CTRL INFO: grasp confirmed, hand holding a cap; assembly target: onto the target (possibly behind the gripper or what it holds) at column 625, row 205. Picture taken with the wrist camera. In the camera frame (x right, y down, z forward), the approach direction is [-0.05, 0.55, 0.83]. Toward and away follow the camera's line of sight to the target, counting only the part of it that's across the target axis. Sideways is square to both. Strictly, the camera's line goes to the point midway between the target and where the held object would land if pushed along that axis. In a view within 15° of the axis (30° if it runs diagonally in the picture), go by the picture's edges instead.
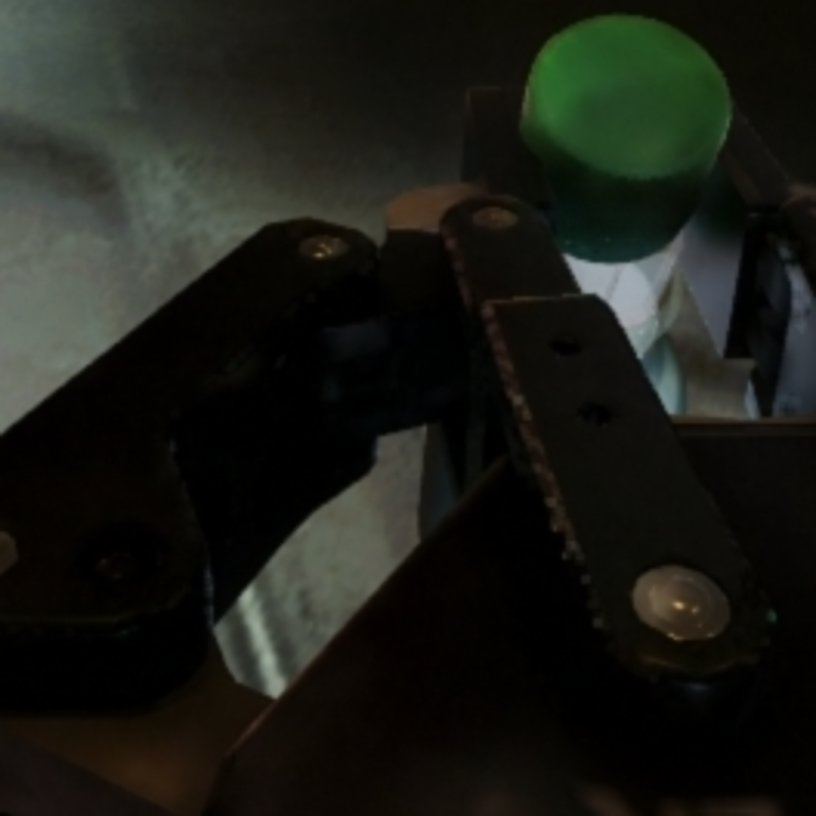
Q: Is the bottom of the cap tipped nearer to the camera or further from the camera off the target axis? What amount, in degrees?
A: further, 1.5°
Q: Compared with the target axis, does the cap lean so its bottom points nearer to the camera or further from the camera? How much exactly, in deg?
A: further, 1.5°
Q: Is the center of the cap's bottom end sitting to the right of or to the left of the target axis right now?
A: left
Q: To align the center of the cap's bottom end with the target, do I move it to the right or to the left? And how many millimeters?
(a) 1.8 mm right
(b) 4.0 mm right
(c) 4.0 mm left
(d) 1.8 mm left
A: b
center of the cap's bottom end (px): (601, 185)
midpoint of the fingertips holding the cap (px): (589, 151)
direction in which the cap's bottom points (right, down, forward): [-0.04, 0.53, 0.85]
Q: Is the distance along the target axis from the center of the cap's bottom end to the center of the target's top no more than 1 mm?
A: no
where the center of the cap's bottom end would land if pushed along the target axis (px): (597, 196)
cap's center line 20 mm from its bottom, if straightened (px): (629, 100)
